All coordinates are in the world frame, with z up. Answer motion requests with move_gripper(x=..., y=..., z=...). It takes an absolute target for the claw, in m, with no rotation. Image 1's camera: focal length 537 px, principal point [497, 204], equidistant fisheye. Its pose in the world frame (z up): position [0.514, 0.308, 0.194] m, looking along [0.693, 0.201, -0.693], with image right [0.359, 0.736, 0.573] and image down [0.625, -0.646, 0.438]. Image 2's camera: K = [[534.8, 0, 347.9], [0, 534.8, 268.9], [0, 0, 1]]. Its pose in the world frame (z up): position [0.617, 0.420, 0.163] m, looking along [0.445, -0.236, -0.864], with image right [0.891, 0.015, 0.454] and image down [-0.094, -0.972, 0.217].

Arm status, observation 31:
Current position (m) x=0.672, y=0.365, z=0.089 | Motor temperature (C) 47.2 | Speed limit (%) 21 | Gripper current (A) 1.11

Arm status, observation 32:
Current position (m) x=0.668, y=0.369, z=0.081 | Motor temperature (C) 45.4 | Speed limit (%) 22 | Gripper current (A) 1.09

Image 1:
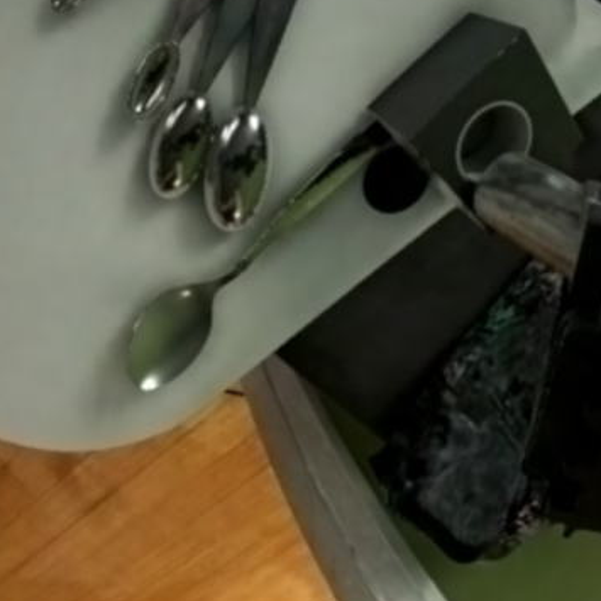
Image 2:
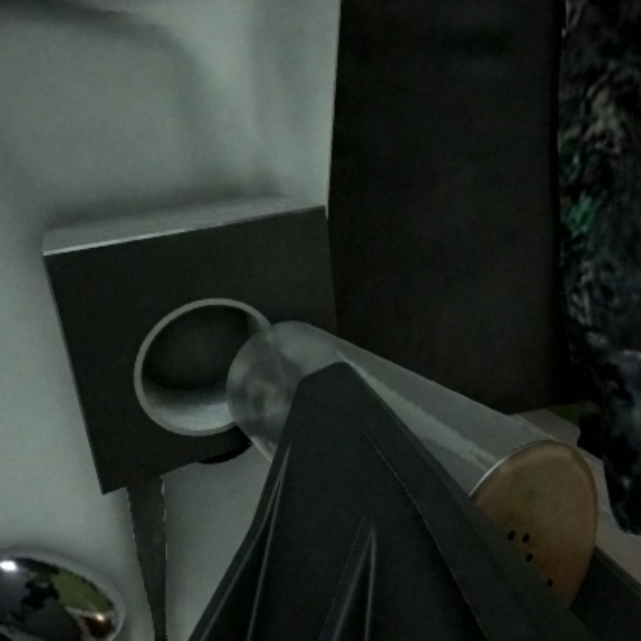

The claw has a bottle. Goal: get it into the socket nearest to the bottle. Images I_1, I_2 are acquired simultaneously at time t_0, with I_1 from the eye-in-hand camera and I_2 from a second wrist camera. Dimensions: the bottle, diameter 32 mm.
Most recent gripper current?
1.09 A
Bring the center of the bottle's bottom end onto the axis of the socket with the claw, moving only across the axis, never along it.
move_gripper(x=0.650, y=0.375, z=0.081)
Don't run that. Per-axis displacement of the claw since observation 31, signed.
x=-0.004, y=0.004, z=-0.008
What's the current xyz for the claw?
x=0.668, y=0.369, z=0.081
